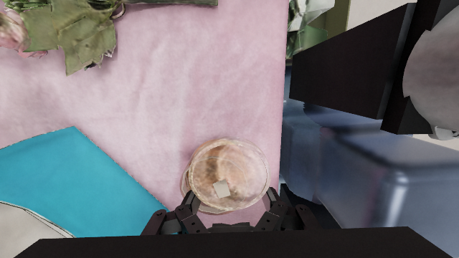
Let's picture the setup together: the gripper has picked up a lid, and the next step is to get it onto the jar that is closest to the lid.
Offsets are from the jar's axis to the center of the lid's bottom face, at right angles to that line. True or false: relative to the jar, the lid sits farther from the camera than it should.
False
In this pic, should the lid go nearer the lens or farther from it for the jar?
Farther
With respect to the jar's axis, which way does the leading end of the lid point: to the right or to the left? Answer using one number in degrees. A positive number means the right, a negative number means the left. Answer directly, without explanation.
-0.8
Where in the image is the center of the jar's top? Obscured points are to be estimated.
[214, 187]
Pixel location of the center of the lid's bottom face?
[229, 172]
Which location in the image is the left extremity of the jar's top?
[181, 184]
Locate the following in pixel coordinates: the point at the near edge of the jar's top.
[216, 157]
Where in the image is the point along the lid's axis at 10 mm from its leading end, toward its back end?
[230, 178]
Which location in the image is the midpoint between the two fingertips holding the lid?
[231, 189]
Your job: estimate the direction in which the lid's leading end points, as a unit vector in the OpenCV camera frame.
[-0.01, -0.30, 0.95]
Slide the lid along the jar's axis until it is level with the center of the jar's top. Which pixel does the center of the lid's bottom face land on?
[229, 171]
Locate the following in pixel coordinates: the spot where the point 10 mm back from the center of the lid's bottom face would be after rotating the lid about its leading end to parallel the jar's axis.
[229, 178]
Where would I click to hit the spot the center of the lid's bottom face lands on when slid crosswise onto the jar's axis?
[214, 188]
